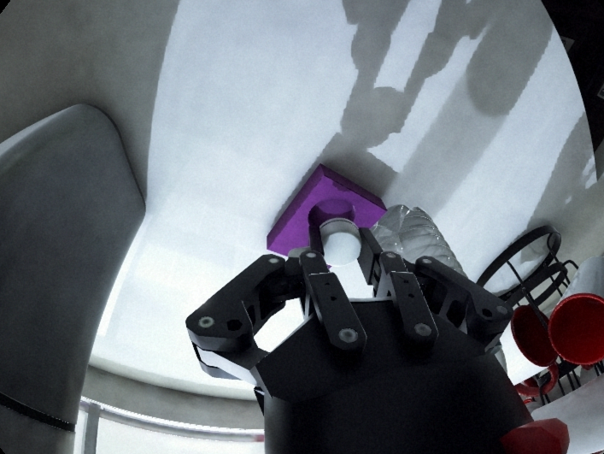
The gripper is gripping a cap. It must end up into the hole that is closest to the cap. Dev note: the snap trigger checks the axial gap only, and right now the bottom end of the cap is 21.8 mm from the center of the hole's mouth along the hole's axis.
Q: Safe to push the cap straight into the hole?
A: Not yet. Swing the cap's tail end 3° right and 11° away from the camera, pivoting on its leading end. Then push it straight in.
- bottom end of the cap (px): x=337, y=236
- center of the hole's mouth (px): x=332, y=217
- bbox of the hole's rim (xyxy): [307, 197, 355, 234]
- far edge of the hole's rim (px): x=336, y=233
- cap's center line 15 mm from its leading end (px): x=339, y=250
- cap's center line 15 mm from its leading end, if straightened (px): x=342, y=253
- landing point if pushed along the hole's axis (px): x=331, y=216
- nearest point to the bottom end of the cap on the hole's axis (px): x=337, y=237
